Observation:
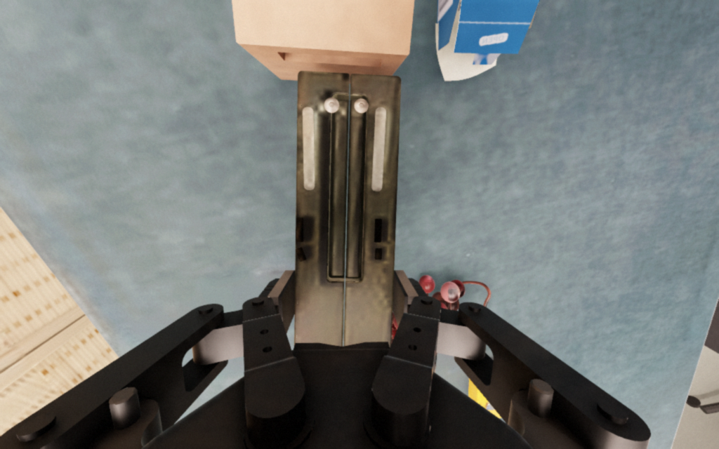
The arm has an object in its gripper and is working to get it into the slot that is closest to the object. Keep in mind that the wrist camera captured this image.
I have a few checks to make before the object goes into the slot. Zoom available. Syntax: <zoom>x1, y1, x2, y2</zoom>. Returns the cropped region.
<zoom>120, 0, 540, 420</zoom>
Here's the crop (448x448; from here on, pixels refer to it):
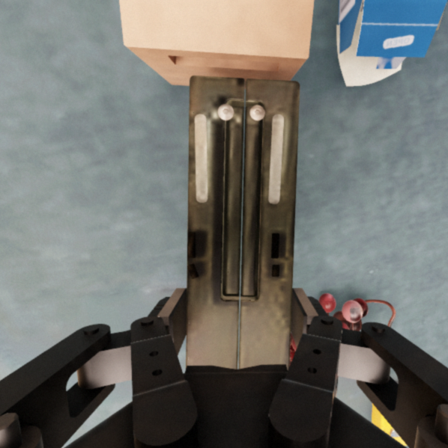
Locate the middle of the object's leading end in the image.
(245, 85)
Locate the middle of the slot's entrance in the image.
(226, 63)
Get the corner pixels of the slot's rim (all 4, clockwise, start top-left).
(167, 55), (282, 63), (278, 71), (175, 64)
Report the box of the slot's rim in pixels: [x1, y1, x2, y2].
[167, 55, 282, 71]
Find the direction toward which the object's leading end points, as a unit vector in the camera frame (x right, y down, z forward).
[0.03, -1.00, -0.06]
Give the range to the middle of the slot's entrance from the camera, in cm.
16.7 cm
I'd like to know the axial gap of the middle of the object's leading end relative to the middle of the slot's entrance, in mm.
9.7 mm
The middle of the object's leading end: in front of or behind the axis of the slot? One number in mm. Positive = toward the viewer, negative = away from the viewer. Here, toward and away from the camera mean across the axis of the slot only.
+2.8
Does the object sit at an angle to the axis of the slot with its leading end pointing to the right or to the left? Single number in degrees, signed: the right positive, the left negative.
+0.3
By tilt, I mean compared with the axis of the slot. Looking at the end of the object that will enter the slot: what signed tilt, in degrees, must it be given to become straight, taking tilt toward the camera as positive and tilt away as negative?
16.2°
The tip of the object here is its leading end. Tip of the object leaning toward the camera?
No
